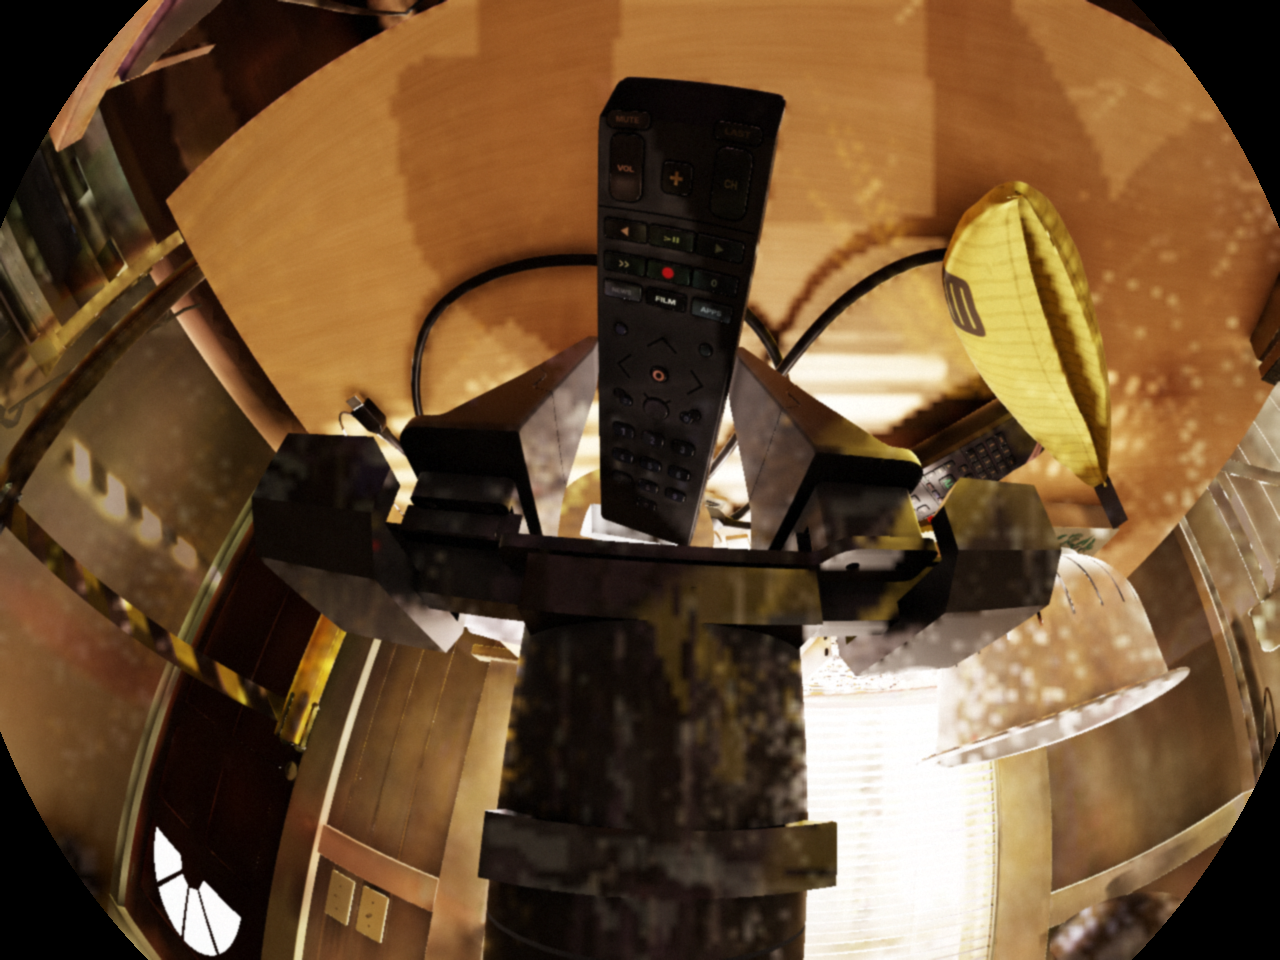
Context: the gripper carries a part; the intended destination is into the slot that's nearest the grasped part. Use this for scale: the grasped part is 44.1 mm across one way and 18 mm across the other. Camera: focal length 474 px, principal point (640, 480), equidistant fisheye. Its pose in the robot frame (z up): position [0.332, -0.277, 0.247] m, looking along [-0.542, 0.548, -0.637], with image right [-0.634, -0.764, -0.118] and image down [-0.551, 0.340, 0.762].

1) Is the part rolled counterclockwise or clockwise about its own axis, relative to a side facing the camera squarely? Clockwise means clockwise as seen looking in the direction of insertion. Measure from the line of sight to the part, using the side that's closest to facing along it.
clockwise

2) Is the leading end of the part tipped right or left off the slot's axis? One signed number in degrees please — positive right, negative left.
+1

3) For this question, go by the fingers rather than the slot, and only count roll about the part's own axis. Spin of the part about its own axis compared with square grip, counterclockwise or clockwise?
clockwise

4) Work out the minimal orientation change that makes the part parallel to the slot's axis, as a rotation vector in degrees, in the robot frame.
[0, 0, -1]
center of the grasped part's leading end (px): (650, 520)
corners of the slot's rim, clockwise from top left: (588, 502), (680, 517), (676, 553), (579, 537)
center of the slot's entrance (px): (631, 527)

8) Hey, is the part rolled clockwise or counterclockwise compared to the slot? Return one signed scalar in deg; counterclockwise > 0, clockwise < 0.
-12

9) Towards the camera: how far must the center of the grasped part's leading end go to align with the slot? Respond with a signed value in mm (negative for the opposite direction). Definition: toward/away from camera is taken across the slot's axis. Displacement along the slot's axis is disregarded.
-0.6

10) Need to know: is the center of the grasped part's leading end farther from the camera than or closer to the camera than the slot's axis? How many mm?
closer, 0.6 mm
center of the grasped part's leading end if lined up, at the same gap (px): (632, 517)

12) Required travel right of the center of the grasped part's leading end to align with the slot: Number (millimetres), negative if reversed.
-8.7

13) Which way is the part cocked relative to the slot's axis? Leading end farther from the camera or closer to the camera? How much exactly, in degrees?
0 deg
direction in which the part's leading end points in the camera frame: [-0.05, 0.64, 0.77]
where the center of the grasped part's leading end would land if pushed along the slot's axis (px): (648, 530)
